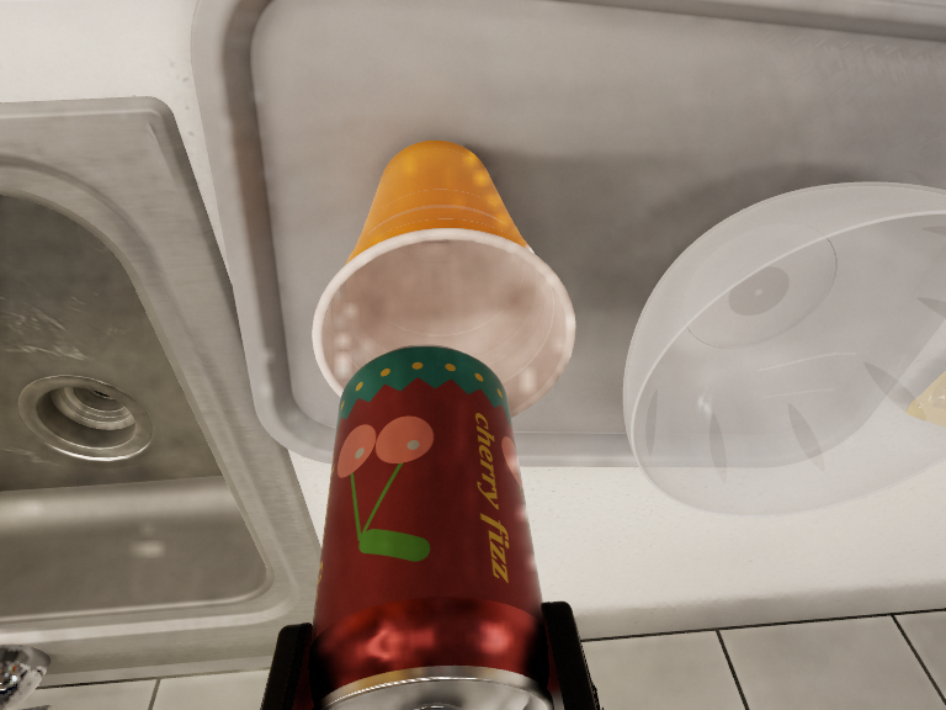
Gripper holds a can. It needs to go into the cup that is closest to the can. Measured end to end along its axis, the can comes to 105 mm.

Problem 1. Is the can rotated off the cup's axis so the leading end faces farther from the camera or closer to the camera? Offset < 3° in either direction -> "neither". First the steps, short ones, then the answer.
If it were straight, the can would be seen about 45° from end-on
It's seen about 45° from end-on
Its rear end leans 45 - 45 = 0°
Answer: neither

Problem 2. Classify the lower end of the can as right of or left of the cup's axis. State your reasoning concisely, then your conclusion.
Leading end at (424, 393), cup at (446, 347)
Gap along the axis ≈ 9.7 mm
Pushed straight in, it lands at (423, 374)
Its miss has a component of 23.5 px left
Scale that way ≈ 2.81 px/mm
Offset = 23.5 / 2.81 = 8.4 mm
Answer: Left

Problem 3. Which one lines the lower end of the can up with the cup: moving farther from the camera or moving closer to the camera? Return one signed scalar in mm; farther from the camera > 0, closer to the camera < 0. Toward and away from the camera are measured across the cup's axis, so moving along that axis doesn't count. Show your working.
Leading end at (424, 393), cup at (446, 347)
Gap along the axis ≈ 9.7 mm
Pushed straight in, it lands at (423, 374)
Its miss has a component of 25.9 px farther from the camera
Scale that way ≈ 2.1 px/mm
Offset = 25.9 / 2.1 = 12.3 mm
Answer: -12.3

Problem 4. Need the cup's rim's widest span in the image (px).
246 px

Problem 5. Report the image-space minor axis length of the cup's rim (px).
186 px

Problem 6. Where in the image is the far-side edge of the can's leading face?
(427, 437)

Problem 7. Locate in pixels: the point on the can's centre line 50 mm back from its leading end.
(427, 515)

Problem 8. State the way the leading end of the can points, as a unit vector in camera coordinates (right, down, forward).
[-0.08, -0.66, 0.75]

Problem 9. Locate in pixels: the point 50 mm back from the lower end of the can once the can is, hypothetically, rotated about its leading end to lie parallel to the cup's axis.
(427, 515)
